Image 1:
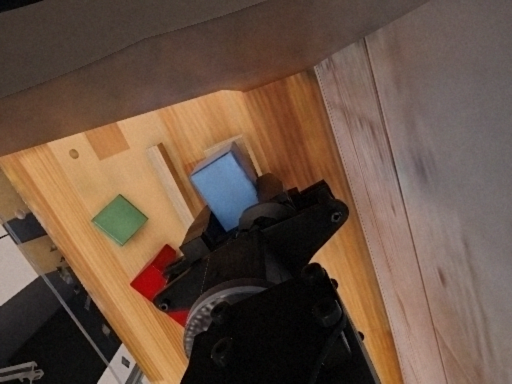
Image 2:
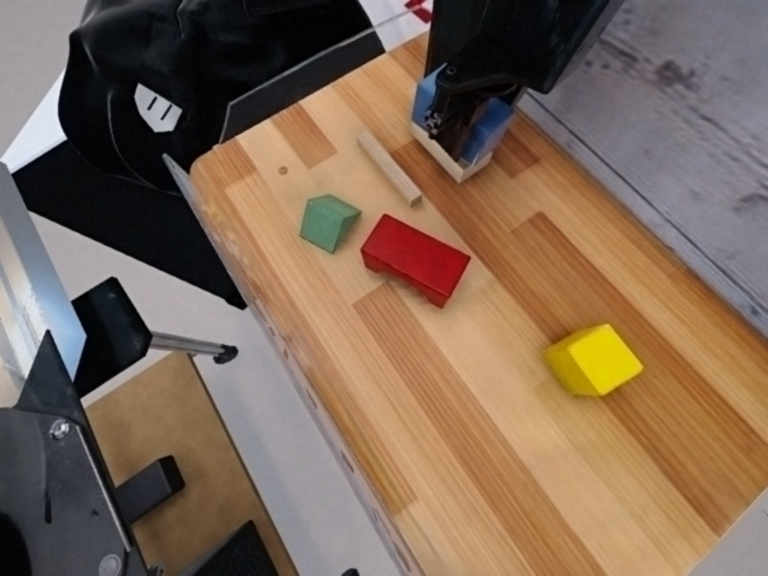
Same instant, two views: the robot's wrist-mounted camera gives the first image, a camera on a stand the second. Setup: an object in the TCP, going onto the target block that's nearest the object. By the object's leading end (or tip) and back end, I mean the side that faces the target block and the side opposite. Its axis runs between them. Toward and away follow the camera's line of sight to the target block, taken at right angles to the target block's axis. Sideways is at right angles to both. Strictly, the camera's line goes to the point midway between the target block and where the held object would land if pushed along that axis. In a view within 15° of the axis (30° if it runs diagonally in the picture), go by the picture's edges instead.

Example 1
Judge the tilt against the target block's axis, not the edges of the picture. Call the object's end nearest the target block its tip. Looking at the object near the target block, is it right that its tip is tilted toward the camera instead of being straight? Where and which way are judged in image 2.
Yes

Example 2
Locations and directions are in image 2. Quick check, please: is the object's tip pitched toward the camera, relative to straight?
Yes

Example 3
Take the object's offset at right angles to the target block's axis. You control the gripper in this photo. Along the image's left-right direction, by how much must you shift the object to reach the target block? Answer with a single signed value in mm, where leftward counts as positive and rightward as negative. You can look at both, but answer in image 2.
+1 mm

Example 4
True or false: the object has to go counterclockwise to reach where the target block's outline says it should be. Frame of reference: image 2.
False.

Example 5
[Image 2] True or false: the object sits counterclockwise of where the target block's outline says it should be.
True.

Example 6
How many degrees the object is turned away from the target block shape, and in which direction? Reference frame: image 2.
9° counterclockwise

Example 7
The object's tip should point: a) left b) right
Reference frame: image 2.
b

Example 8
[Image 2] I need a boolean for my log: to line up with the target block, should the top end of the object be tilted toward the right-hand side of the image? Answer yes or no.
no

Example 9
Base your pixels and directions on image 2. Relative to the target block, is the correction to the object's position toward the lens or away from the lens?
Away from the lens

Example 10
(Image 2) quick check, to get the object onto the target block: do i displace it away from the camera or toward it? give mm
away from the camera, 2 mm
